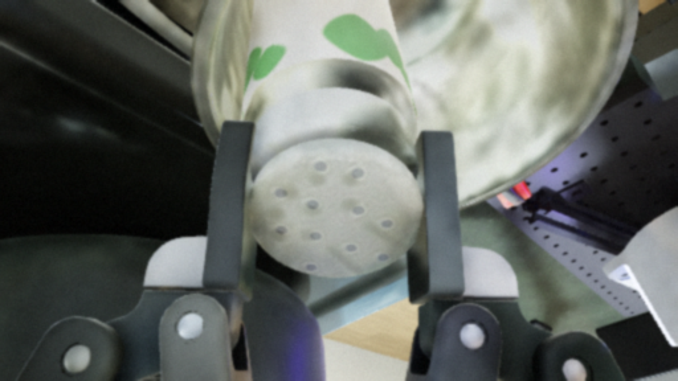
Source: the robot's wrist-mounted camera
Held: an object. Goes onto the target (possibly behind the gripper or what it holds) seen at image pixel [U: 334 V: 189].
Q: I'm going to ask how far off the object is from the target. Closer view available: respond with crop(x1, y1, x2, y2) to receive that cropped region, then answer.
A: crop(200, 10, 510, 320)
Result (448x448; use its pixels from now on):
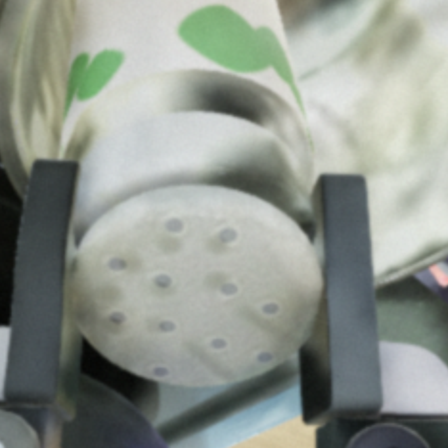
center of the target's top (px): (195, 259)
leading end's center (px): (196, 285)
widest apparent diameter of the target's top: 253 px
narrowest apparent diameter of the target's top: 159 px
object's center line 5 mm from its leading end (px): (196, 307)
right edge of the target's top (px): (320, 248)
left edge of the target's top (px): (69, 270)
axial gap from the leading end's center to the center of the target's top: 4.9 mm
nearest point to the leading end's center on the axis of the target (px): (197, 283)
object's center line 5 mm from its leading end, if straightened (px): (198, 311)
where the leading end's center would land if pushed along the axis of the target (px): (194, 261)
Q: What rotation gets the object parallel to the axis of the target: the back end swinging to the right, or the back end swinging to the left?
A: right
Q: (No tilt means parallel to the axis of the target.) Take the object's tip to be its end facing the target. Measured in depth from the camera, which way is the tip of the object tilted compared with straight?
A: Away from the camera
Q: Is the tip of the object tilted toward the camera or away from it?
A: away
